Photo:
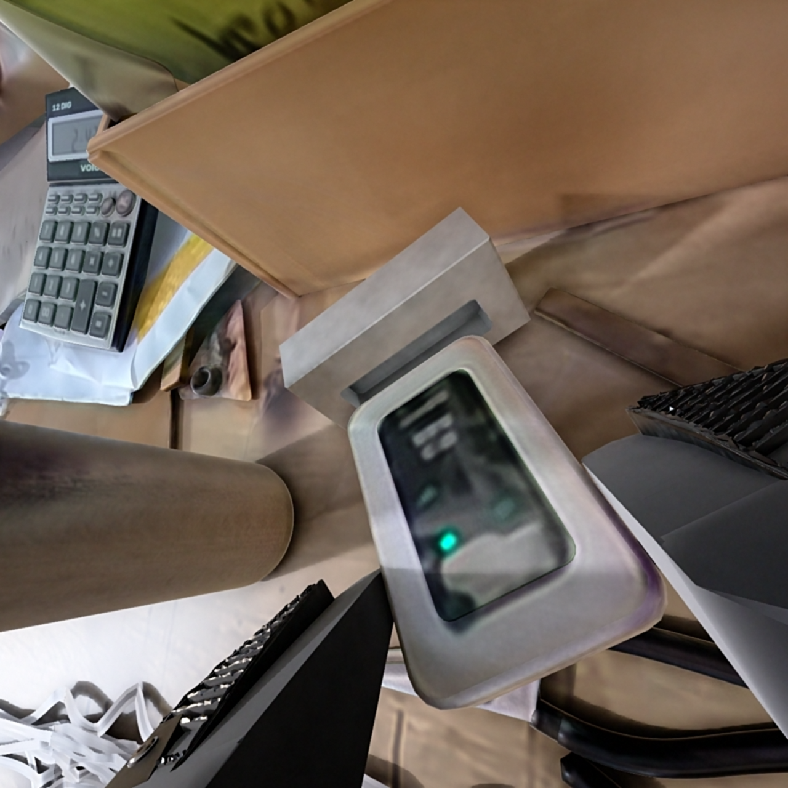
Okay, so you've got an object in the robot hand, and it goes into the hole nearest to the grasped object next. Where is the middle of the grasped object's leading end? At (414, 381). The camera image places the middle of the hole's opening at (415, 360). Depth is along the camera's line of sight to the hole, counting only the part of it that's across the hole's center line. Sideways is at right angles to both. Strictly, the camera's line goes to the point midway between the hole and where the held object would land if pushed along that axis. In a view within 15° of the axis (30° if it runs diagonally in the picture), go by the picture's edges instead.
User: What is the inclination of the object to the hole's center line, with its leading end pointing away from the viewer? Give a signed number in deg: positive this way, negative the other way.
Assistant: 1

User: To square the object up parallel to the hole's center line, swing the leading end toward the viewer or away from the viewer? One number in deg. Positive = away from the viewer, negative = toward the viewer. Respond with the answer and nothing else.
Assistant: -1

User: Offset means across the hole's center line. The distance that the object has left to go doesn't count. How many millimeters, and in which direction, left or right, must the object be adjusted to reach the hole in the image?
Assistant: 3.8 mm, right

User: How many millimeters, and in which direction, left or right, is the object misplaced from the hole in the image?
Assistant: 3.8 mm, left
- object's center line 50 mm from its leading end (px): (465, 491)
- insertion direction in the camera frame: [-0.27, -0.68, 0.69]
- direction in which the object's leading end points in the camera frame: [-0.26, -0.67, 0.69]

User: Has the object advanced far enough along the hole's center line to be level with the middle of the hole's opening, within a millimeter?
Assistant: no
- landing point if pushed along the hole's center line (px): (407, 364)
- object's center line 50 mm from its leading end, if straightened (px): (465, 492)
